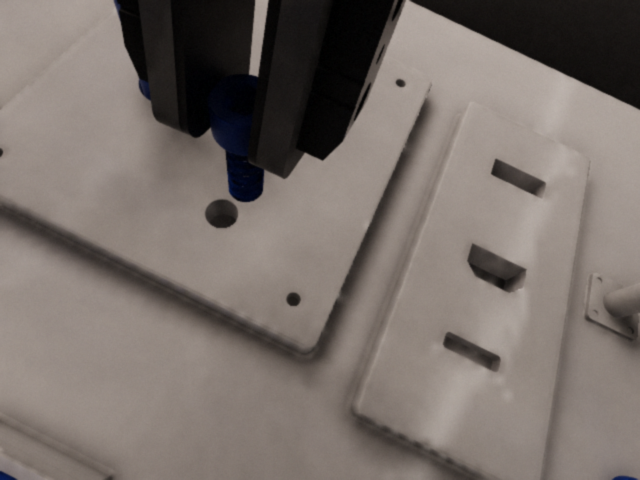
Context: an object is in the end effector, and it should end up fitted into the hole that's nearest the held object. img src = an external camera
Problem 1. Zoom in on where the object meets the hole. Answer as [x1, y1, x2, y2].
[120, 100, 320, 300]
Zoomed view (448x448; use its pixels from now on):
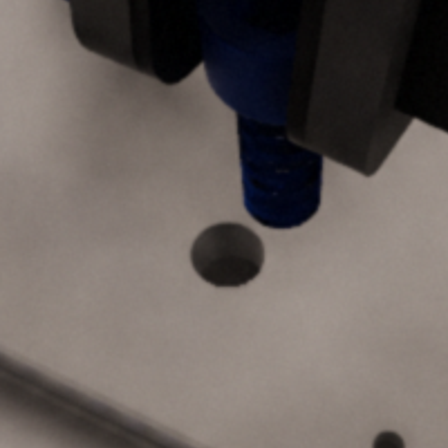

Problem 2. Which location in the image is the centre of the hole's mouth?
(228, 254)

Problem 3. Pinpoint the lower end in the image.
(282, 198)

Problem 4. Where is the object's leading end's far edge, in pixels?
(279, 166)

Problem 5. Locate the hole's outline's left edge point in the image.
(191, 256)

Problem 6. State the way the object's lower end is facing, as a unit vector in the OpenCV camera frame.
[-0.16, 0.43, 0.89]

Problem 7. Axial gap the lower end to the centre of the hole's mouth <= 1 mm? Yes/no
No

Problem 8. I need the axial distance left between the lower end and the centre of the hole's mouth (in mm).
20.0 mm

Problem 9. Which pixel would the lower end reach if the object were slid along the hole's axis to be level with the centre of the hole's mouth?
(282, 278)

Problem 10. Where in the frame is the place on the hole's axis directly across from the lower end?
(217, 169)

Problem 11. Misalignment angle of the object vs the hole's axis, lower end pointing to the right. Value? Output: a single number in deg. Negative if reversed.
0

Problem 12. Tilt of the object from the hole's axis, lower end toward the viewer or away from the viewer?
Toward

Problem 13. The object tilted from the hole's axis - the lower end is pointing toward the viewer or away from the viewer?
Toward

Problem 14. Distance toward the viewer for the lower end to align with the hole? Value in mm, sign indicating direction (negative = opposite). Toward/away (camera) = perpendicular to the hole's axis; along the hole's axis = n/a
-3.8

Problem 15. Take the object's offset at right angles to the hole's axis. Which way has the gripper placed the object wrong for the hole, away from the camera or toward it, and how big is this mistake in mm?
Toward the camera, 3.8 mm.
